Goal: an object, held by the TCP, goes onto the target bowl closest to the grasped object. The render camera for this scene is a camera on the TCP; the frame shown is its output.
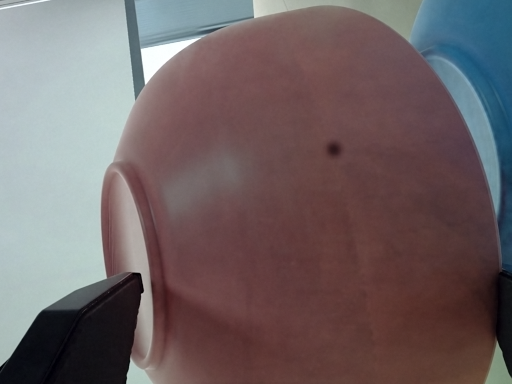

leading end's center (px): [308, 231]
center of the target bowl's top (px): [438, 156]
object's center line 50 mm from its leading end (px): [153, 259]
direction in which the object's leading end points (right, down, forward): [0.88, -0.11, 0.47]
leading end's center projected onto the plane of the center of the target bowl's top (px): [402, 210]
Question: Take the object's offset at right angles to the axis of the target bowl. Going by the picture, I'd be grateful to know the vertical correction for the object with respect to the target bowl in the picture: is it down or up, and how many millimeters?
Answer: Up, 12.6 mm
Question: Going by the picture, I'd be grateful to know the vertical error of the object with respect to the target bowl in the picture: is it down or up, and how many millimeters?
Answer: Down, 12.6 mm
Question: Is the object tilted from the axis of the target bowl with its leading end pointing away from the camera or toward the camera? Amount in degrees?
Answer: away, 24°
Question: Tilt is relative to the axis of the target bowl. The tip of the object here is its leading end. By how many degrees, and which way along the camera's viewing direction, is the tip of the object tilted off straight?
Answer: 24° away from the camera
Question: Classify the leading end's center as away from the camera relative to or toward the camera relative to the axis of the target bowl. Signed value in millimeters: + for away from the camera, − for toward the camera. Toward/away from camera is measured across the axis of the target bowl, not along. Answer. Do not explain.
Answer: 33.4
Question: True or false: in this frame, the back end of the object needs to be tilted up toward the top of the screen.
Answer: False
